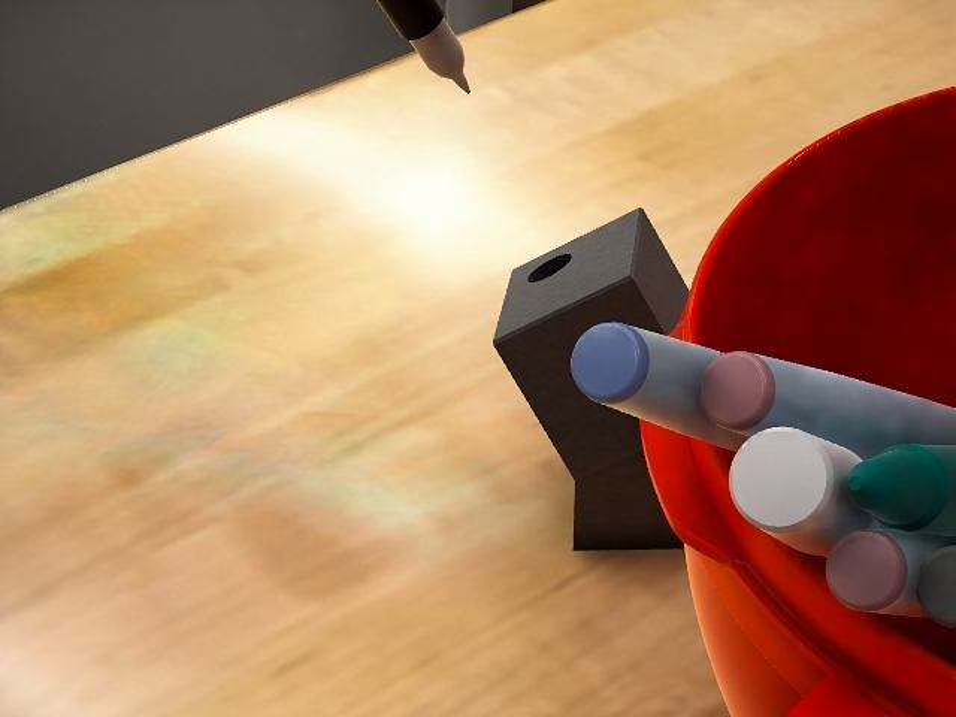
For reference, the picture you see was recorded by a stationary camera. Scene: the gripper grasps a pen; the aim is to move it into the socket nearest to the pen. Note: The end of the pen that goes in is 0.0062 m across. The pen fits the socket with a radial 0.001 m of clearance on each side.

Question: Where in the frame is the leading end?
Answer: (468, 92)

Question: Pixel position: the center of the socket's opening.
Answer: (549, 268)

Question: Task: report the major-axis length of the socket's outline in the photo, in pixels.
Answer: 51

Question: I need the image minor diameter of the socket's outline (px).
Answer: 15

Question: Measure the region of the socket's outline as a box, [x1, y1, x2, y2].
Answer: [527, 253, 572, 282]

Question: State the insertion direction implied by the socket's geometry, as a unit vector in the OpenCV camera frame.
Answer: [0.49, 0.82, 0.30]

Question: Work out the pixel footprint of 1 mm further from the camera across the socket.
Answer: 1.8

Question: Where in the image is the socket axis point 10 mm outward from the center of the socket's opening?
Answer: (518, 215)

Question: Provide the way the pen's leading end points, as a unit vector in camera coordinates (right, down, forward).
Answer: [0.46, 0.62, 0.64]

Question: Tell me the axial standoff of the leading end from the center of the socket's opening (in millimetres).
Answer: 31.7

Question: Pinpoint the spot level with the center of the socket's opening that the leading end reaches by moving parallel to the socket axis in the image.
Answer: (569, 265)

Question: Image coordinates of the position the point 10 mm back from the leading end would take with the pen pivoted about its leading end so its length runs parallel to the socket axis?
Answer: (436, 35)

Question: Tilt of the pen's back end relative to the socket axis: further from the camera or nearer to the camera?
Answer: nearer

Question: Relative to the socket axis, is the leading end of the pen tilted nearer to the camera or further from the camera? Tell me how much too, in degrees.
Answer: 22 deg further

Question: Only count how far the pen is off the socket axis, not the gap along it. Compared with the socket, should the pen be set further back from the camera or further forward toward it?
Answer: Further back
